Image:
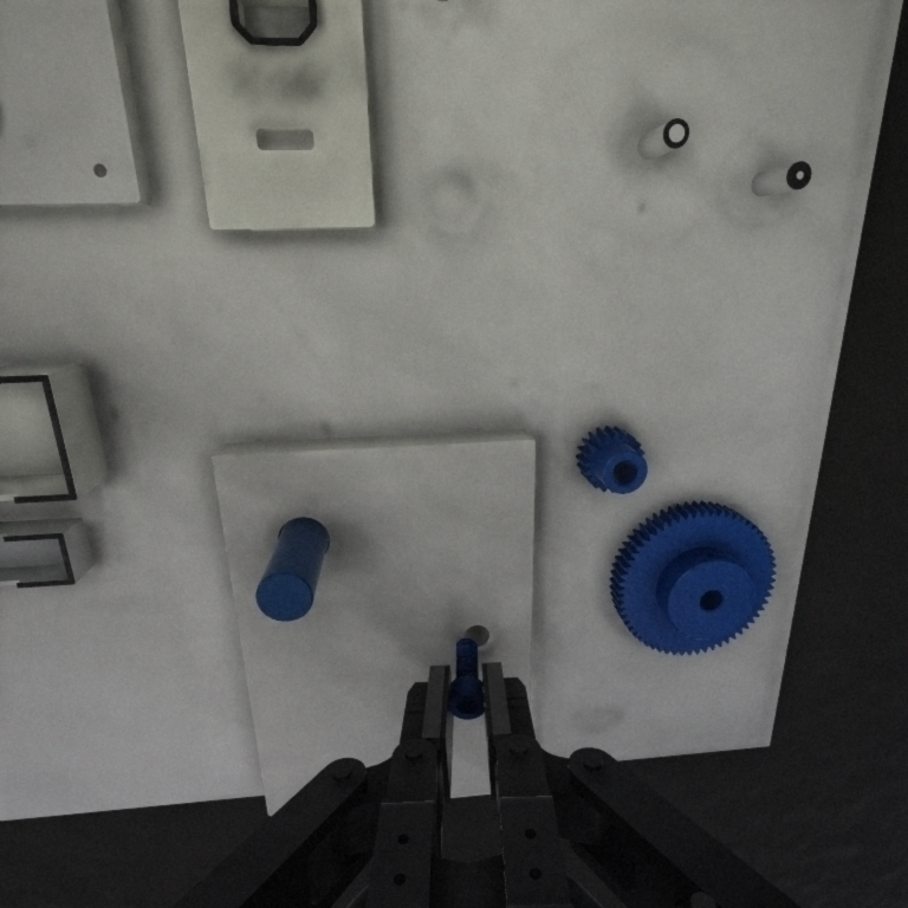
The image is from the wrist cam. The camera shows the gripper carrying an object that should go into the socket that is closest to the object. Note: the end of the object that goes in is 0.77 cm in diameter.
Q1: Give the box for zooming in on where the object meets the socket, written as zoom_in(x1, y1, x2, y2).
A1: zoom_in(410, 580, 540, 710)
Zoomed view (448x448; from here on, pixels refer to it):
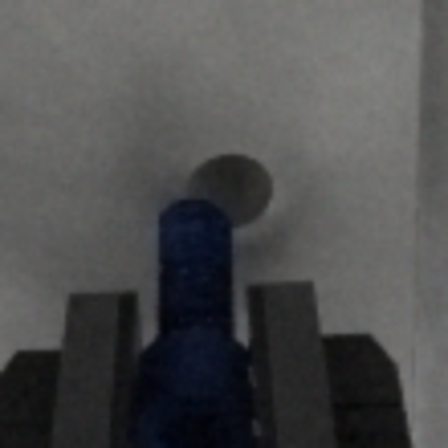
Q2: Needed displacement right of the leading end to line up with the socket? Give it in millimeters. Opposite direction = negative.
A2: 4.2
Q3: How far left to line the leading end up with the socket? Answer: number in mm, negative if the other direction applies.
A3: -4.2
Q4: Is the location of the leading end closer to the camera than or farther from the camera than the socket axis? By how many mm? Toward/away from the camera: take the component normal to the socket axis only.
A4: farther, 1.9 mm
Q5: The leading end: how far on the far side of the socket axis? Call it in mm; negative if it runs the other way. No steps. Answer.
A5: 1.9
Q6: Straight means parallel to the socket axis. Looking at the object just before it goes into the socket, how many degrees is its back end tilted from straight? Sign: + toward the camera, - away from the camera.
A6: -9.2°
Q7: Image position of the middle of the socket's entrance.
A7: (229, 192)
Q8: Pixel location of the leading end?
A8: (195, 223)
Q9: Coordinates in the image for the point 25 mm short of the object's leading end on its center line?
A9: (196, 424)
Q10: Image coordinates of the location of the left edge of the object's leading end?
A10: (158, 227)
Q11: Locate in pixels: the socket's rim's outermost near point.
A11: (222, 156)
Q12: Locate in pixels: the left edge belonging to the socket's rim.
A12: (187, 201)
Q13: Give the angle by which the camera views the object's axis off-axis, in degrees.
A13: 46.3°
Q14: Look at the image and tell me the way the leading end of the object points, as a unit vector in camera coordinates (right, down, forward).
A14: [0.02, -0.47, 0.88]
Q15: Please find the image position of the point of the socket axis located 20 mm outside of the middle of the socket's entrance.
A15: (257, 317)
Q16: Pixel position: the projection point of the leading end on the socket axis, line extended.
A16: (231, 199)
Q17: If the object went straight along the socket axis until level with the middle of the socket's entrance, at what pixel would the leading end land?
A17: (193, 216)
